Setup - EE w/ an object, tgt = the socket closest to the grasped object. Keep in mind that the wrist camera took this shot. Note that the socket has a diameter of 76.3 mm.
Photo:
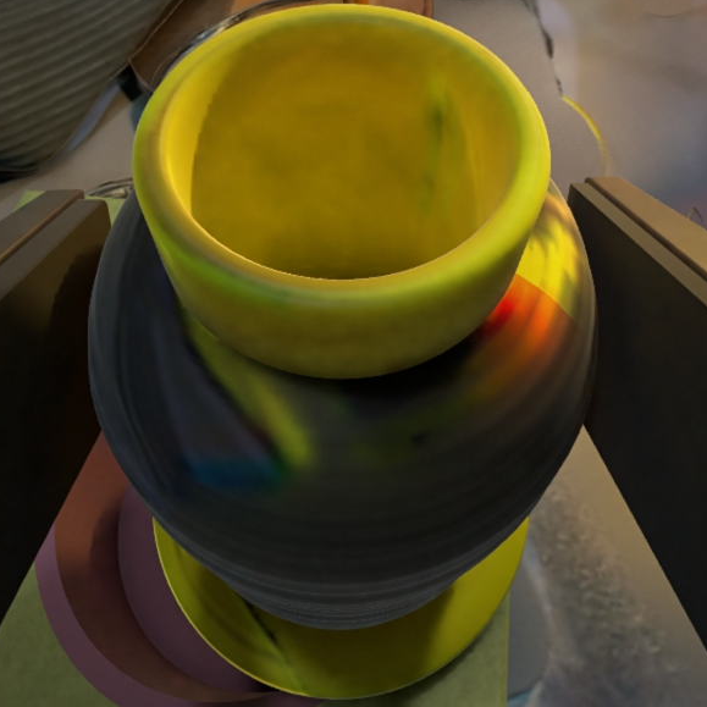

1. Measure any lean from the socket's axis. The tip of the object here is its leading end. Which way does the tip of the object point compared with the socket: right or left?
Left
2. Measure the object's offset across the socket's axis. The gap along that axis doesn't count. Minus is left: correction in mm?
-22 mm
